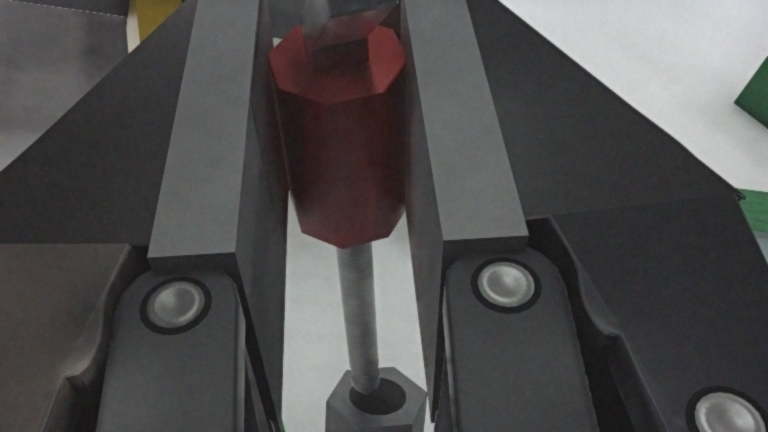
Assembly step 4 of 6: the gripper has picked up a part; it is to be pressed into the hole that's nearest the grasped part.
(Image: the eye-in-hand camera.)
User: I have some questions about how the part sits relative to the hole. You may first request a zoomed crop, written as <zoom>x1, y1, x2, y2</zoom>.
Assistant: <zoom>300, 202, 530, 432</zoom>
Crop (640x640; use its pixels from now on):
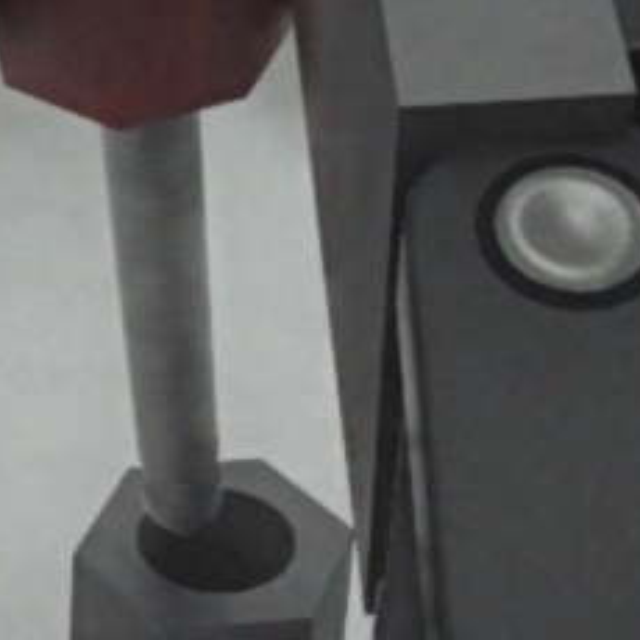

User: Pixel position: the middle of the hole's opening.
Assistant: (216, 538)

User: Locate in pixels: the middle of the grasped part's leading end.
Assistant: (184, 520)

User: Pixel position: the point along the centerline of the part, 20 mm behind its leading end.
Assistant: (170, 355)

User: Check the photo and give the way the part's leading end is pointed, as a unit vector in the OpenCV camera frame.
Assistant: [0.02, 0.65, 0.76]

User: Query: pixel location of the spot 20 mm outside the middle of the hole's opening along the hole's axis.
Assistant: (234, 278)

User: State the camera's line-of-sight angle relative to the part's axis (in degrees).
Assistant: 27

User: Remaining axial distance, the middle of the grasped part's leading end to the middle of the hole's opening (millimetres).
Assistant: 2 mm

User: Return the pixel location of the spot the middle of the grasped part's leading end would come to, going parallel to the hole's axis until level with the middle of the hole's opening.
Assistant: (183, 544)

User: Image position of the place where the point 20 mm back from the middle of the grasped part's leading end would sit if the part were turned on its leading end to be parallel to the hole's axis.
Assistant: (201, 256)

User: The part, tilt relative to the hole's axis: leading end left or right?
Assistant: Right

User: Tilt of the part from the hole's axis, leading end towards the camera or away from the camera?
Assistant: Away

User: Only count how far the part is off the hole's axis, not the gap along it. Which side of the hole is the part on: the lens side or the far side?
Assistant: the lens side

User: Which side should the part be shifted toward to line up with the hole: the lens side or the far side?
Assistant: the far side

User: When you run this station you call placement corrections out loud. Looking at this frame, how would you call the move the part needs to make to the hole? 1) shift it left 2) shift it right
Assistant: 2

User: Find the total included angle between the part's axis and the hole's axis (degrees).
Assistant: 24
